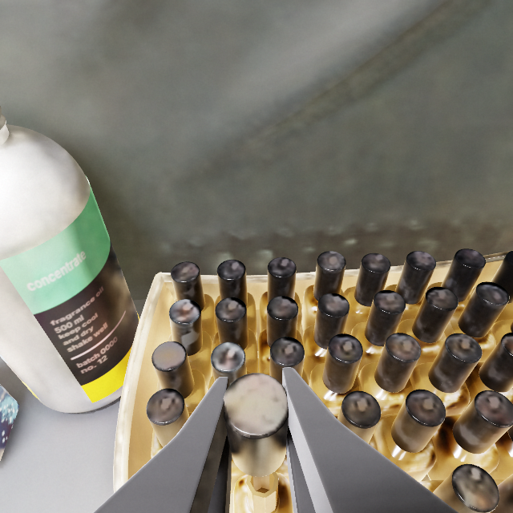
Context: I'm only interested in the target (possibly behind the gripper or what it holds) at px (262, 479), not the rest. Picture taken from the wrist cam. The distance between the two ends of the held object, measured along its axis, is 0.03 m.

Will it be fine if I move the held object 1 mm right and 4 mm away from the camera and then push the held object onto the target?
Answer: Yes. It's already straight, so go ahead.
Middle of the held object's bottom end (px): (258, 447)
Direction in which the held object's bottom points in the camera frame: [0.03, 0.69, 0.72]
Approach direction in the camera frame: [0.02, 0.71, 0.71]
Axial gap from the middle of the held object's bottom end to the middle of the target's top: 44 mm
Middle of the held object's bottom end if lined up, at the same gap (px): (261, 431)
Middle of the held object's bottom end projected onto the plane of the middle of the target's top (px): (260, 493)
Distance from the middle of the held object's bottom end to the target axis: 5 mm
